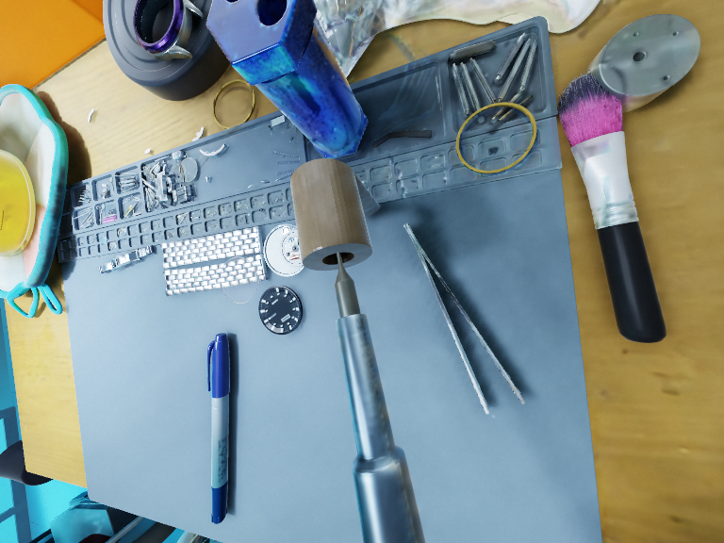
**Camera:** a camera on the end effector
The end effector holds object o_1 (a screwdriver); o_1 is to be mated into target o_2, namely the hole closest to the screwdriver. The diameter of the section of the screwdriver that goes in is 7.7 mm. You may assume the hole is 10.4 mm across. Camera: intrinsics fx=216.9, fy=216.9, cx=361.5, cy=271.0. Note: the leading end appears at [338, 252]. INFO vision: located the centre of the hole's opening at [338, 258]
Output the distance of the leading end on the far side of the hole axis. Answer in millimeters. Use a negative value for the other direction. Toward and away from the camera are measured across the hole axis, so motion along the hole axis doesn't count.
-9.6
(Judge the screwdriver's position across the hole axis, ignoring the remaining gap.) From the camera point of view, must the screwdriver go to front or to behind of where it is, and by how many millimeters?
To behind, 9.6 mm
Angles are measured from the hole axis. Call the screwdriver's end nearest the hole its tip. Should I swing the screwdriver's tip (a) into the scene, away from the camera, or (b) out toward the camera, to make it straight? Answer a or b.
b
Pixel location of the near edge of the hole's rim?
[337, 252]
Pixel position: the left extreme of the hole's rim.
[322, 261]
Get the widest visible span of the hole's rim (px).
33 px
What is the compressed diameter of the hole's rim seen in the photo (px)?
11 px
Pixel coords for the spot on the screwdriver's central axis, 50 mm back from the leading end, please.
[382, 479]
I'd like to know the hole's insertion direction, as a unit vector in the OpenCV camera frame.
[-0.21, -0.94, 0.27]
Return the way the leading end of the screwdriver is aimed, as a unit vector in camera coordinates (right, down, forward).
[-0.21, -0.91, 0.36]
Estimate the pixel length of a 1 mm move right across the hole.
3.1
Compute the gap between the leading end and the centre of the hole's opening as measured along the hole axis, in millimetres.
1.7 mm
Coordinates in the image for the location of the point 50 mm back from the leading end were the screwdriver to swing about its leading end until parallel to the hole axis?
[380, 466]
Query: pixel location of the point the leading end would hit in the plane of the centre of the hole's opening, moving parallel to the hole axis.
[337, 246]
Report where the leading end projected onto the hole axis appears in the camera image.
[339, 263]
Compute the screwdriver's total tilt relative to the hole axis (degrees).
5.5°
